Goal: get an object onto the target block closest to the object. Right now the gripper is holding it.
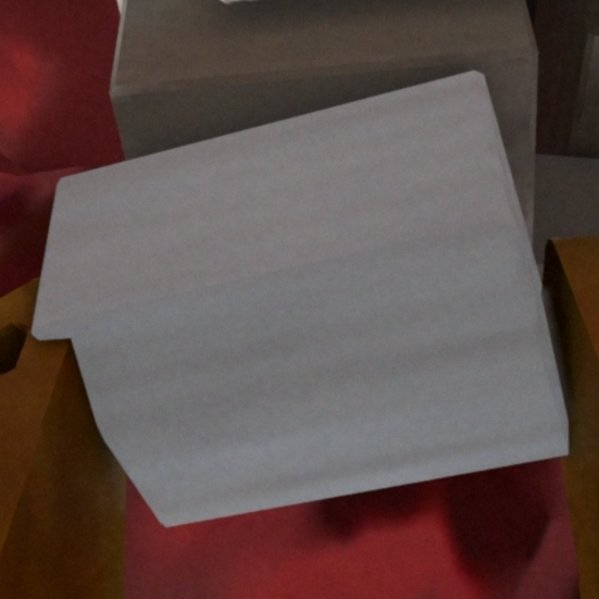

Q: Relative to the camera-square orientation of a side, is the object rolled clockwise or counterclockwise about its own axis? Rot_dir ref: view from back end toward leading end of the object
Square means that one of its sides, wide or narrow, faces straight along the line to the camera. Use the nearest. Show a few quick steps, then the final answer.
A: Across its leading end, its midline runs from (118, 282) to (516, 189)
Square to the camera, that would run from (103, 244) to (519, 231)
So it's rolled about 16° counterclockwise
Answer: counterclockwise
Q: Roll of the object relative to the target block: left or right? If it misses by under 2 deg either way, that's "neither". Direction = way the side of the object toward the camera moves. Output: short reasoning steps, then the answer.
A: Across its leading end, its midline runs from (118, 282) to (516, 189)
Matched to the target block, that would run from (105, 254) to (519, 221)
So it's rolled about 12° left
Answer: left
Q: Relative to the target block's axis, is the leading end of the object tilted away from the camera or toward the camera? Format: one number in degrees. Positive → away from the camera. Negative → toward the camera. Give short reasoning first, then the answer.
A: If it were straight, the object would be seen about 43° from end-on
It's seen about 44° from end-on
Its back end leans 44 - 43 = 1° away from the camera, so its leading end points toward the camera
Answer: -1
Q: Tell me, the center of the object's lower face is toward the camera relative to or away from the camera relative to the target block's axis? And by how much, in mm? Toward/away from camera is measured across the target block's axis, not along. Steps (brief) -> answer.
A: Leading end at (308, 238), target block at (332, 194)
Gap along the axis ≈ 5.9 mm
Pushed straight on, it lands at (307, 192)
Its miss has a component of 2.5 px toward the camera
Scale that way ≈ 8.47 px/mm
Offset = 2.5 / 8.47 = 0.3 mm
Answer: toward, 0.3 mm
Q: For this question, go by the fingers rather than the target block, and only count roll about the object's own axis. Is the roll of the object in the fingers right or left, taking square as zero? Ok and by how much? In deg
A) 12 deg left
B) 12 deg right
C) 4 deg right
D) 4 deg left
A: A
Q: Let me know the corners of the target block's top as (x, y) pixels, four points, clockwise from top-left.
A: (104, 89), (541, 47), (533, 286), (159, 314)
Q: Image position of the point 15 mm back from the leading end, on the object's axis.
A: (312, 372)
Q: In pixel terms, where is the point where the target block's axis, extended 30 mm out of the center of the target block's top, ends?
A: (345, 467)
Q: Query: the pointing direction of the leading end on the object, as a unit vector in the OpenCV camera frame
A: [0.03, -0.70, 0.72]
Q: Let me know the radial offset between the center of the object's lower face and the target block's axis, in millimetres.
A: 2.2 mm
